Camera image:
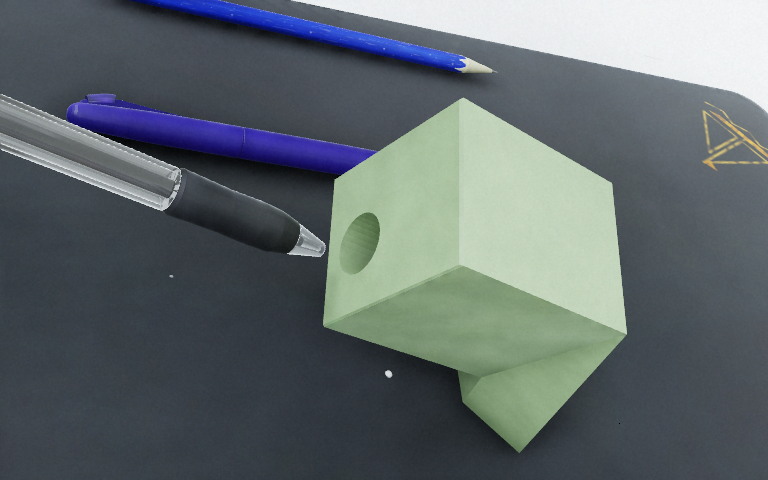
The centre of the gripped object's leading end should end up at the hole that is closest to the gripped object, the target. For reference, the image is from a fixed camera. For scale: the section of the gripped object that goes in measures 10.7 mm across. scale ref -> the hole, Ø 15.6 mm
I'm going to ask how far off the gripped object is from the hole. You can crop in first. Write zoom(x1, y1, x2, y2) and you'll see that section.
zoom(160, 120, 450, 410)
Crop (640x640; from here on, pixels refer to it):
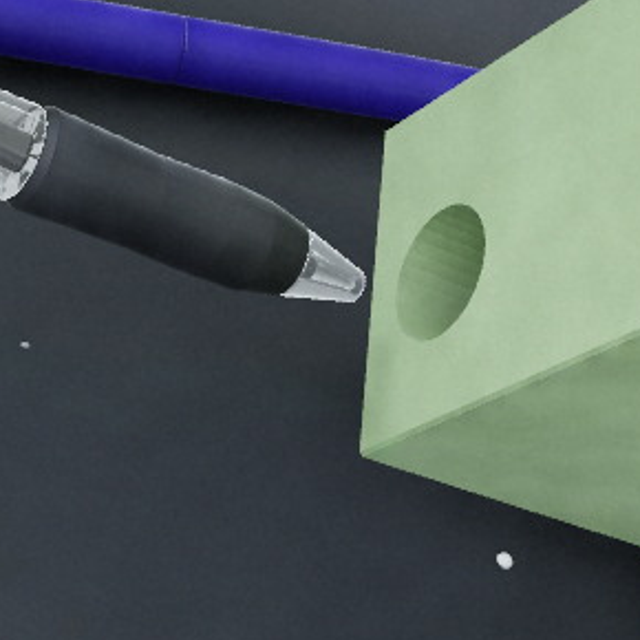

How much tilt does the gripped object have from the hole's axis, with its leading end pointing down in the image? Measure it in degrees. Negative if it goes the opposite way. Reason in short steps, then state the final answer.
Leading end at (356, 287)
30 mm back along its center line: (114, 189)
If it were straight, that would be at (112, 193)
The difference has a component of 4.2 px up in the image
At about 10.03 px/mm, that's 4.2 / 10.03 = 0.4 mm
Its rear end leans asin(0.4 / 30) = 1° that way, so its leading end points down in the image
Answer: +1

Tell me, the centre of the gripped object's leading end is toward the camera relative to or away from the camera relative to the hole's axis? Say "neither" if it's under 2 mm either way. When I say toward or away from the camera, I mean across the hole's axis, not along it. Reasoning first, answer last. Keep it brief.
Leading end at (356, 287), hole at (439, 272)
Gap along the axis ≈ 5.2 mm
Pushed straight in, it lands at (394, 301)
Its miss has a component of 30.5 px away from the camera
Scale that way ≈ 4.78 px/mm
Offset = 30.5 / 4.78 = 6.4 mm
Answer: away
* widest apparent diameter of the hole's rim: 145 px
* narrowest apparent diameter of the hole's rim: 77 px
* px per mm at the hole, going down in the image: 9.3
